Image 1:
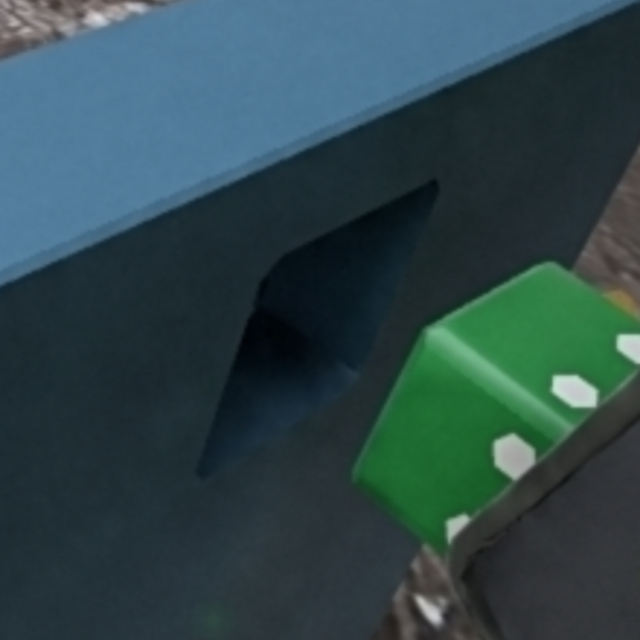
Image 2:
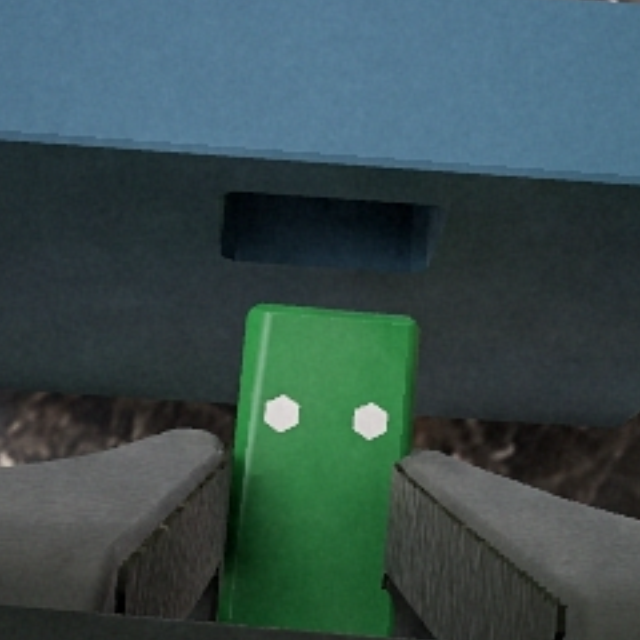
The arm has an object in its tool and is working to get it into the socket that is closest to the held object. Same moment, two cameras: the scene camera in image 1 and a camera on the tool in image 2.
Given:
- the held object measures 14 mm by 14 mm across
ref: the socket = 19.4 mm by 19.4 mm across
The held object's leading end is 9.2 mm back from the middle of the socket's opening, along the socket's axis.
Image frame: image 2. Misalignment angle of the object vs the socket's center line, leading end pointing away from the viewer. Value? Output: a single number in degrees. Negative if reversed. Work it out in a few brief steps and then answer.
Leading end at (331, 326)
20 mm back along its center line: (312, 564)
If it were straight, that would be at (318, 564)
The difference has a component of 0.8 px away from the viewer
At about 1.3 px/mm, that's 0.8 / 1.3 = 0.6 mm
Its rear end leans asin(0.6 / 20) = 2° that way, so its leading end points toward the viewer
Answer: -2

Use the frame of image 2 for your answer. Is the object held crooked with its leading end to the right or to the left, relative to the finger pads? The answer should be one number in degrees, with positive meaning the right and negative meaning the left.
0

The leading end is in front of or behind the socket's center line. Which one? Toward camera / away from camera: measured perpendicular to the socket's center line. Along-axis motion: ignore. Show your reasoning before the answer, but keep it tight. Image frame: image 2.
Image 2: leading end at (331, 326), socket at (328, 235)
Image 1: leading end at (442, 369), socket at (315, 333)
Let g be the gap along the axis, d the offset away from image 2's camera, and s the offset to the right in image 2
s ≈ 0.7 mm
In image 2 it looks 7.7 mm out along the axis: 0.95 g + 0.32 d = 7.7
In image 1 it looks -2.8 mm across the axis (down is positive): 0.76 d - 0.65 s = -2.8
Solving: g = 9.1 mm, d = -3.1 mm
Answer: In front

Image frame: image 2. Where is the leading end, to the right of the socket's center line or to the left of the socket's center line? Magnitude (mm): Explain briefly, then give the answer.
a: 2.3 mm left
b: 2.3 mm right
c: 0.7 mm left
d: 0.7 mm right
Leading end at (331, 326), socket at (328, 235)
Gap along the axis ≈ 9.2 mm
Pushed straight in, it lands at (337, 224)
Its miss has a component of 7.5 px to the right
Scale that way ≈ 11.44 px/mm
Offset = 7.5 / 11.44 = 0.7 mm
Answer: d

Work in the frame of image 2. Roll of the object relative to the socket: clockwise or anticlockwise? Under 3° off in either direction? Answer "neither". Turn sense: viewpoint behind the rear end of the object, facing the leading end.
neither
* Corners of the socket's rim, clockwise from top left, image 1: (267, 263), (447, 172), (353, 388), (190, 487)
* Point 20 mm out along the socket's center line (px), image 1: (555, 503)
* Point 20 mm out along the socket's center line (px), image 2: (316, 458)
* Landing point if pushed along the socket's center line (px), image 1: (334, 295)

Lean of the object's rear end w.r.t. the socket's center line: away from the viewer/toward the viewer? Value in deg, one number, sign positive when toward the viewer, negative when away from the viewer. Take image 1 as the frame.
0
